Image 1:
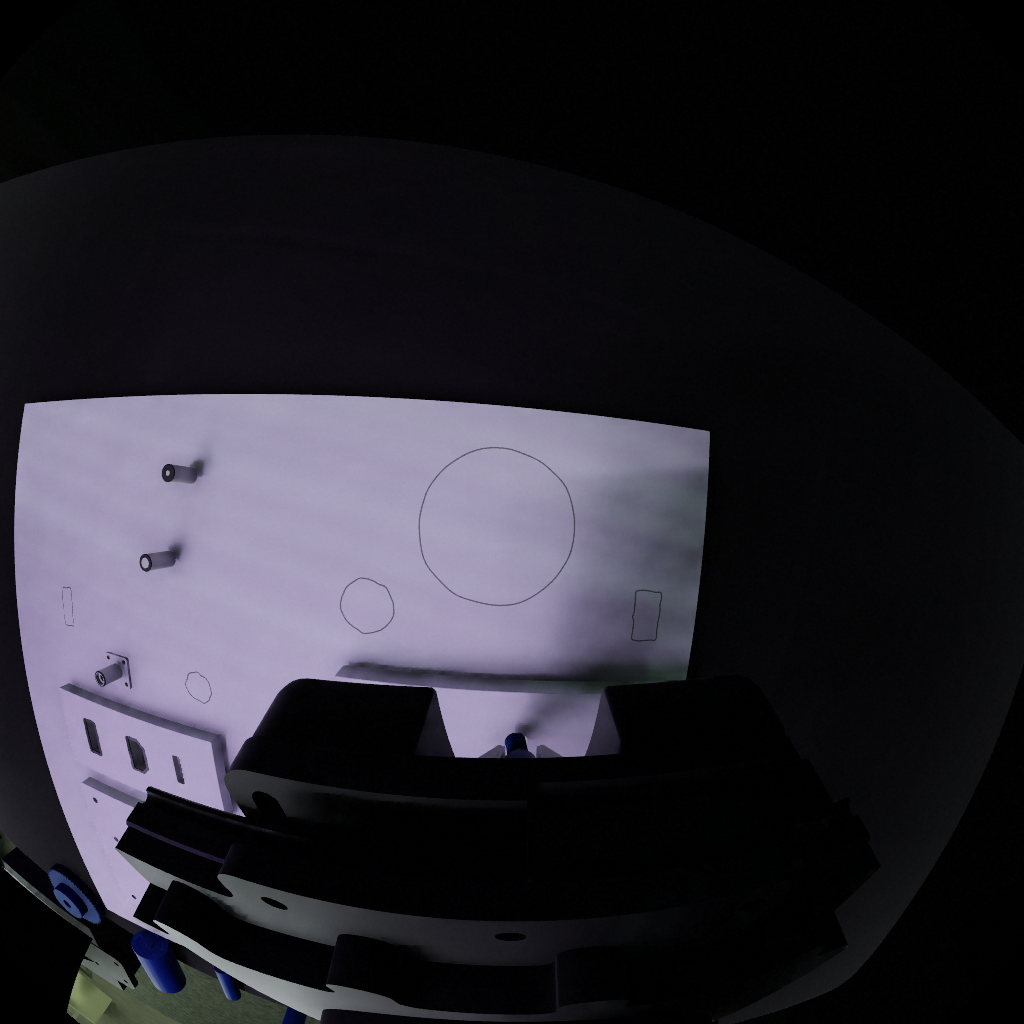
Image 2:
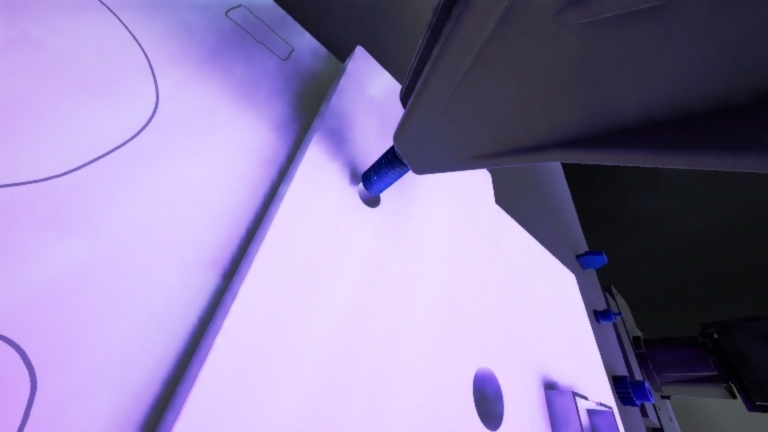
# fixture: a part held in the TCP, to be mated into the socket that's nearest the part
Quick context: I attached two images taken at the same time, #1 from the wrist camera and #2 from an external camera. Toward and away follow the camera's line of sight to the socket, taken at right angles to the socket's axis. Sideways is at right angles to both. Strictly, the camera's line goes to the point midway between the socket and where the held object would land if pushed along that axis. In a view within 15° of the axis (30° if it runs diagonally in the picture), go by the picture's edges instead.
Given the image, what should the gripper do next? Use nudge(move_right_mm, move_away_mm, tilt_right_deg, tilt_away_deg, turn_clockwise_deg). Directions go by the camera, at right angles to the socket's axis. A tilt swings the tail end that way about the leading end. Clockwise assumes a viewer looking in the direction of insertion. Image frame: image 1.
nudge(0.2, 3.3, 0, 4, 0)
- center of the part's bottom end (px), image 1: (515, 741)
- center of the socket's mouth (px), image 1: (516, 742)
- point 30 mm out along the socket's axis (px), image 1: (523, 781)
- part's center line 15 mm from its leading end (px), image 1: (518, 757)
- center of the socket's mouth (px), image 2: (369, 194)
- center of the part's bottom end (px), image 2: (371, 183)
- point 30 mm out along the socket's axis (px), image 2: (447, 139)
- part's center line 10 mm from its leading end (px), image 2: (392, 165)
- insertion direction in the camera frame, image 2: [-0.65, 0.38, 0.65]
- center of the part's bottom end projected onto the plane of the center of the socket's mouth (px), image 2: (361, 191)
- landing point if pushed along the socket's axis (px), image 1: (514, 735)
